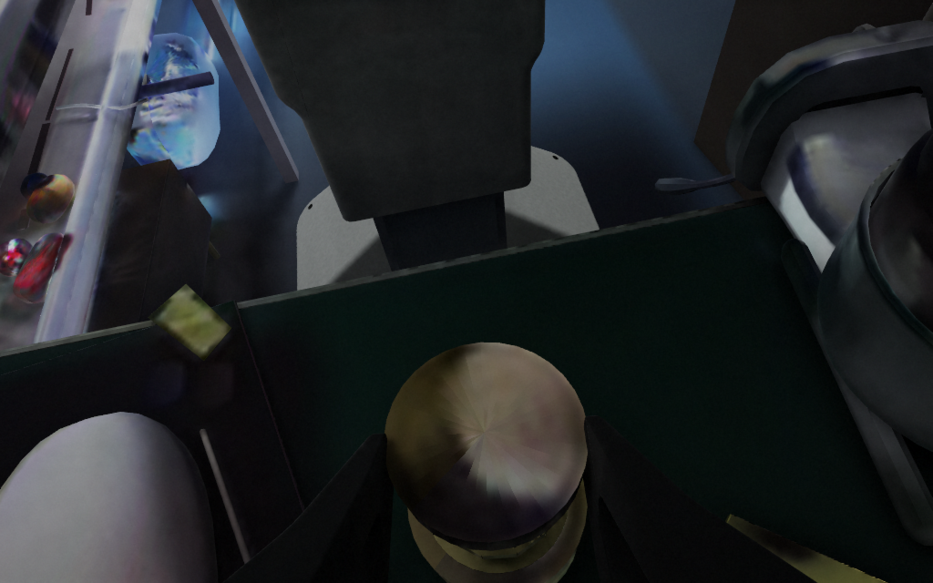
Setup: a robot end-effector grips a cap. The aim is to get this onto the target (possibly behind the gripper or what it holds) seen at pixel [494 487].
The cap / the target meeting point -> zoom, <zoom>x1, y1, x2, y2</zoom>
<zoom>380, 213, 750, 583</zoom>
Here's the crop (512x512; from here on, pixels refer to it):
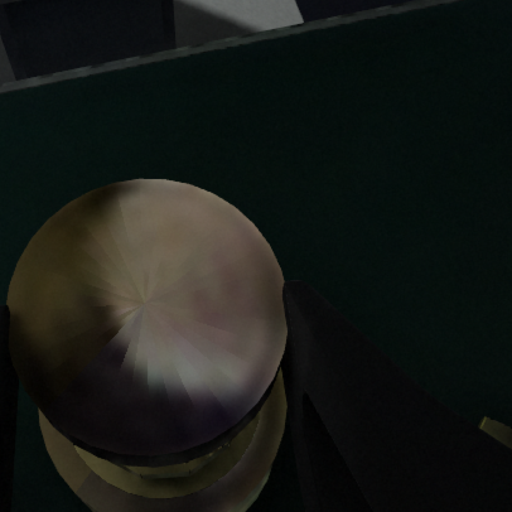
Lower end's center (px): (148, 322)
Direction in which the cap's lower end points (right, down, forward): [0.10, 0.55, 0.83]
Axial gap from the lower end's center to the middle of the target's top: 39 mm
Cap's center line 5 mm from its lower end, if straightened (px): (146, 311)
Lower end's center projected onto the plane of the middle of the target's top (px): (163, 390)
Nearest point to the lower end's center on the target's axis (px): (143, 309)
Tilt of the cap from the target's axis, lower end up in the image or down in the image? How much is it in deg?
0°
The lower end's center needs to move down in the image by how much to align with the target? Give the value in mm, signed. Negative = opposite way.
-2
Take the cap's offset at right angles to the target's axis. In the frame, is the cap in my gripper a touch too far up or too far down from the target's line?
down
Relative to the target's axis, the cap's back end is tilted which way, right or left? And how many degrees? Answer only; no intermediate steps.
0°
